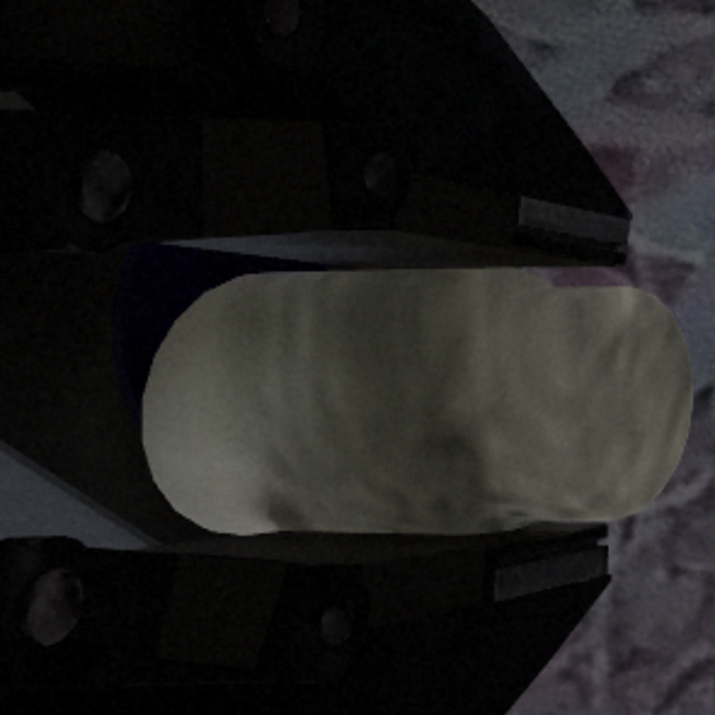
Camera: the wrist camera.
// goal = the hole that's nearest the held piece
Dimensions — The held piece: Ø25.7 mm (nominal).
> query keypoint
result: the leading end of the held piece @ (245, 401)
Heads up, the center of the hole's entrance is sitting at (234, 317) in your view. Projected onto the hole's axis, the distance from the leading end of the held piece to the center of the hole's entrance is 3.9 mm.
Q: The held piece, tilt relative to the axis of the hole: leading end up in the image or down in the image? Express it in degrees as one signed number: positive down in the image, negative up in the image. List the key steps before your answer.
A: Leading end at (245, 401)
30 mm back along its center line: (508, 401)
If it were straight, that would be at (530, 392)
The difference has a component of 7.7 px down in the image
At about 10.38 px/mm, that's 7.7 / 10.38 = 0.7 mm
Its rear end leans asin(0.7 / 30) = 1° that way, so its leading end points up in the image
Final answer: -1

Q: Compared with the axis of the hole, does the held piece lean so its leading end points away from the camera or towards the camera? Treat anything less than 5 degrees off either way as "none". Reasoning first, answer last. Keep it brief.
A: Leading end at (245, 401)
30 mm back along its center line: (508, 401)
If it were straight, that would be at (530, 392)
The difference has a component of 19.6 px towards the camera
At about 5.62 px/mm, that's 19.6 / 5.62 = 3.5 mm
Its rear end leans asin(3.5 / 30) = 7° that way, so its leading end points away from the camera
Final answer: away

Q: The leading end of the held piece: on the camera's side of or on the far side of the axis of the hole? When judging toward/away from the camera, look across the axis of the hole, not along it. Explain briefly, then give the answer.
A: Leading end at (245, 401), hole at (234, 317)
Gap along the axis ≈ 3.9 mm
Pushed straight in, it lands at (209, 402)
Its miss has a component of 20.5 px towards the camera
Scale that way ≈ 7.2 px/mm
Offset = 20.5 / 7.2 = 2.8 mm
Final answer: camera's side

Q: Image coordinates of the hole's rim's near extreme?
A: (121, 317)

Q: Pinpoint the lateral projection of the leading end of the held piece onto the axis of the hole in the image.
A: (269, 316)
